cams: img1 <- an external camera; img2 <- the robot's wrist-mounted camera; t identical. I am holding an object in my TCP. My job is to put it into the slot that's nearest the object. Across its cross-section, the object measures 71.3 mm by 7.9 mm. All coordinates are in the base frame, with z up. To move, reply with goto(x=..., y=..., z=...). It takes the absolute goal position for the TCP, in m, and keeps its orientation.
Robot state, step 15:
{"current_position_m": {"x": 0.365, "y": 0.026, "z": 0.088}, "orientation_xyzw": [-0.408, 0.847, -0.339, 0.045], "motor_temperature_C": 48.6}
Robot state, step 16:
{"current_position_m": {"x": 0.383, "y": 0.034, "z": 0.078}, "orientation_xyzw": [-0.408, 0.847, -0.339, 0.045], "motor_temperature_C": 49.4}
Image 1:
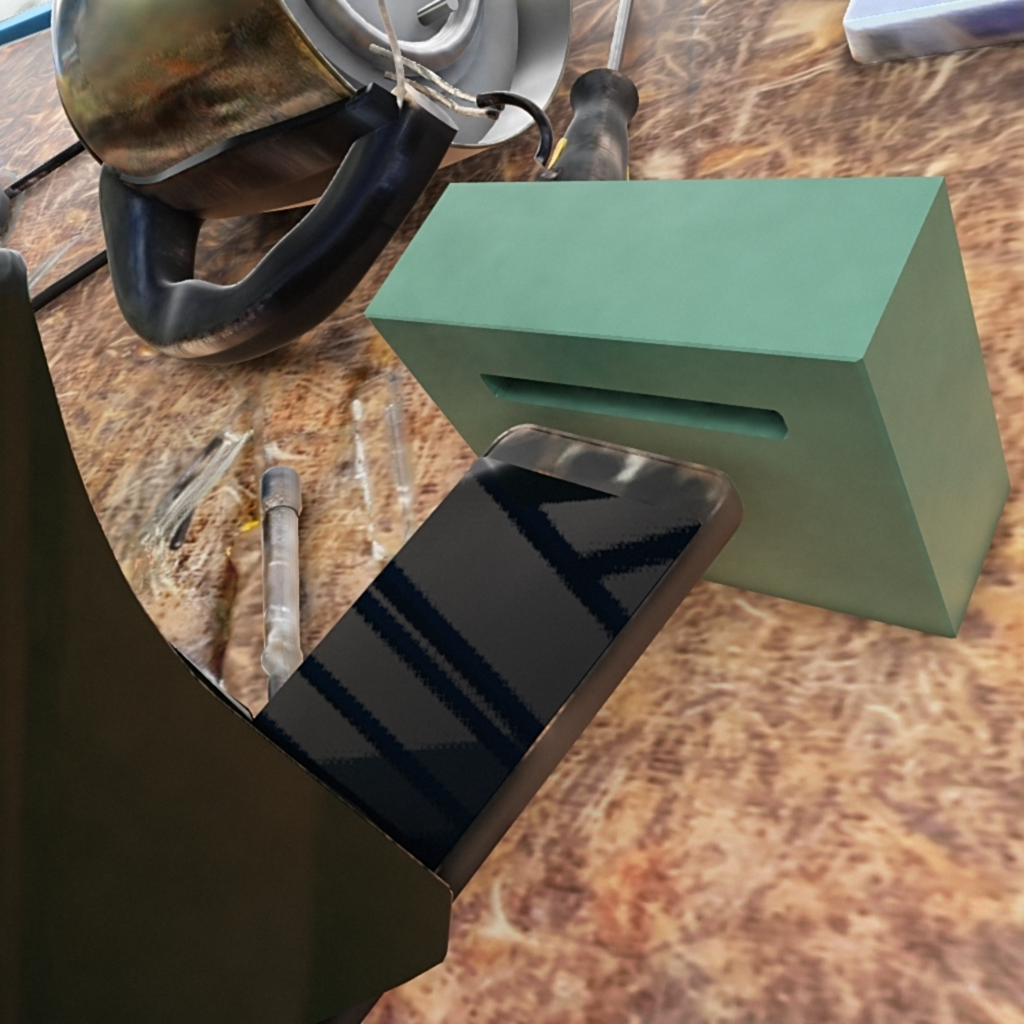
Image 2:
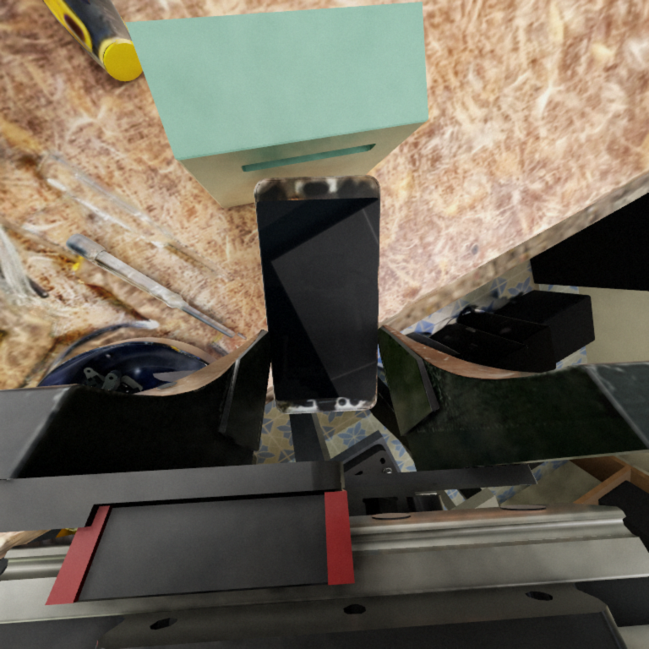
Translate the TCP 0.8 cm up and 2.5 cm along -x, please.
goto(x=0.358, y=0.034, z=0.086)
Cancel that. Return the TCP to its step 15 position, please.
goto(x=0.365, y=0.026, z=0.088)
